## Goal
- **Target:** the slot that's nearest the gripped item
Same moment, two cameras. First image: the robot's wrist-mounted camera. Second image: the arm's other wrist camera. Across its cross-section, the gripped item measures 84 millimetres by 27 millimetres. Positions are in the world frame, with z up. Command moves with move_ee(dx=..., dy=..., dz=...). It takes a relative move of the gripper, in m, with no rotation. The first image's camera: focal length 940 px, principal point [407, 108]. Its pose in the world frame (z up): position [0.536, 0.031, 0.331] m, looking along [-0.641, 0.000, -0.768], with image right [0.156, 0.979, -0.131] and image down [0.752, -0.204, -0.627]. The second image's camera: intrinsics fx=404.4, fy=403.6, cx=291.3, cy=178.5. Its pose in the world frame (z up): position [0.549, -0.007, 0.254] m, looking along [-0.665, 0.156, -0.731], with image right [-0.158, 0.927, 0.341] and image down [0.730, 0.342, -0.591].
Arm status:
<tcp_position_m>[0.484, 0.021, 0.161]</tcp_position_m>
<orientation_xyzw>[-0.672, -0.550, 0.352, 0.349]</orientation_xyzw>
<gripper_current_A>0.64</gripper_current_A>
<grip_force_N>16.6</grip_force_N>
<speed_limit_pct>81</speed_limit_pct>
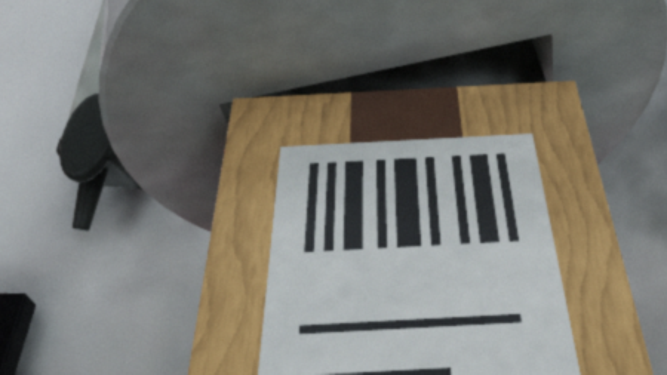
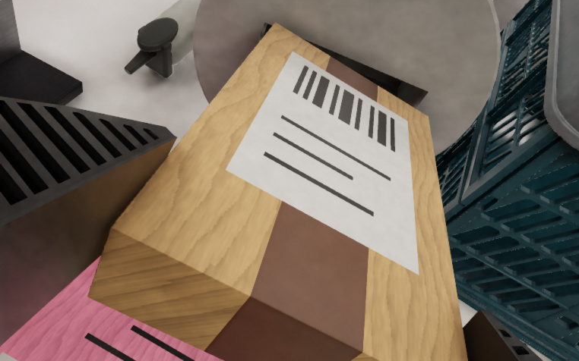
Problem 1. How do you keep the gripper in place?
move_ee(dx=0.000, dy=0.000, dz=0.000)
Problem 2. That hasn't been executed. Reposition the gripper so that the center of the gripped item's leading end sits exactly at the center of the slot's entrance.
move_ee(dx=-0.009, dy=-0.002, dz=0.000)
